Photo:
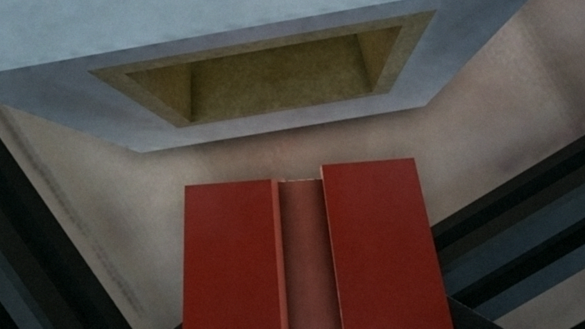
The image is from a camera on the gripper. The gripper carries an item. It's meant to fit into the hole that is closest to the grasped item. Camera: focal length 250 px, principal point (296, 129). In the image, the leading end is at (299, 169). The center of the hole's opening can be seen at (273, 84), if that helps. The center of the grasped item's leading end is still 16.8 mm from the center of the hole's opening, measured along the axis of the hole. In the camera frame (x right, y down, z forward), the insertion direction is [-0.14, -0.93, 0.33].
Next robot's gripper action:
Tilt the item's tail end 2.5 degrees to the right and 8.4 degrees nearer to the camera, pivoting on its leading end. Shift the item 3.0 mm to the left and 6.4 mm nearer to the camera. Then guide it straight in.
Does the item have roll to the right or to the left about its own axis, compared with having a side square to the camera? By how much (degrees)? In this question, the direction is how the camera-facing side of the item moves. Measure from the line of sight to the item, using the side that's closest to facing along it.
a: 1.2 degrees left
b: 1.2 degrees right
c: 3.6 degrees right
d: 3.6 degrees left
d
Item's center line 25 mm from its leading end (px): (313, 303)
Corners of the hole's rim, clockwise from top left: (124, 73), (402, 25), (372, 92), (190, 122)
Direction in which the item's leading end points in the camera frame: [-0.10, -0.98, 0.19]
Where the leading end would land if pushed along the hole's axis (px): (288, 97)
